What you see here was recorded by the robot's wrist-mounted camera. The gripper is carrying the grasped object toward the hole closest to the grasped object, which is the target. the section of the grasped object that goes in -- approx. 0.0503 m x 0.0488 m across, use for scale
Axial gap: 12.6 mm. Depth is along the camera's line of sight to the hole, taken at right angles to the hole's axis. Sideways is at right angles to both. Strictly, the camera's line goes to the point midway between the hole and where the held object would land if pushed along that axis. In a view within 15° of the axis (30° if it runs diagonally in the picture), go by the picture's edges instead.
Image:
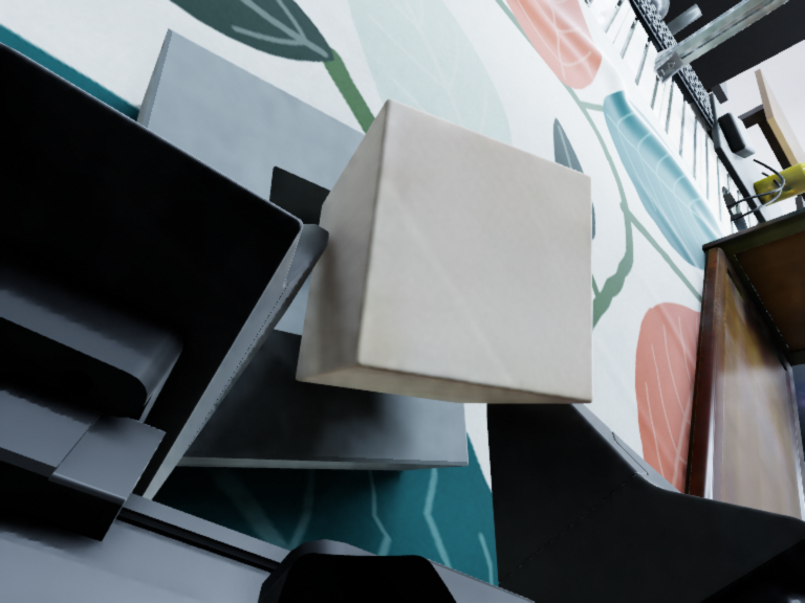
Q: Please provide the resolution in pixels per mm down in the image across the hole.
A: 3.3
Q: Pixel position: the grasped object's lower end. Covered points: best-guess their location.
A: (392, 305)
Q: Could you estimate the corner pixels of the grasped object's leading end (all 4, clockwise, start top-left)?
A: (321, 204), (470, 244), (460, 403), (293, 383)
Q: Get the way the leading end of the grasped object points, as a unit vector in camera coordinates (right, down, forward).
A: [-0.39, 0.19, 0.90]
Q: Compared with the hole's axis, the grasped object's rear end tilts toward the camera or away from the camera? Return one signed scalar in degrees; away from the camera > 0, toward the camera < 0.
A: -18.7
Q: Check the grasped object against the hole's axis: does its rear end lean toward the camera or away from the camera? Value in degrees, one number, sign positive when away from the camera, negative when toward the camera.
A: -18.7
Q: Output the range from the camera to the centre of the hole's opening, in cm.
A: 14.1 cm
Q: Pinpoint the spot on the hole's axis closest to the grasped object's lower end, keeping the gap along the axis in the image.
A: (365, 249)
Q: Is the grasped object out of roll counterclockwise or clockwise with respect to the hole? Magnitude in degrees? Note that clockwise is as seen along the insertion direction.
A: 1.2° clockwise
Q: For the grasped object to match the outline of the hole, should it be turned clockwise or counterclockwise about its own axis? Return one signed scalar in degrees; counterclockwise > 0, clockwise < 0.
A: 1.2
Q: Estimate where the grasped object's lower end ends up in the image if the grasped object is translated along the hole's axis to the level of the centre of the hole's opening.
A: (367, 318)
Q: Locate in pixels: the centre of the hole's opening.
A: (341, 265)
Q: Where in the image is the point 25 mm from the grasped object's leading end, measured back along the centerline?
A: (431, 286)
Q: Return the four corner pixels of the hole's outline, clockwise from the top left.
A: (273, 165), (403, 221), (406, 358), (254, 327)
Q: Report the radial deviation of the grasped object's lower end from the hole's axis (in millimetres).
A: 18
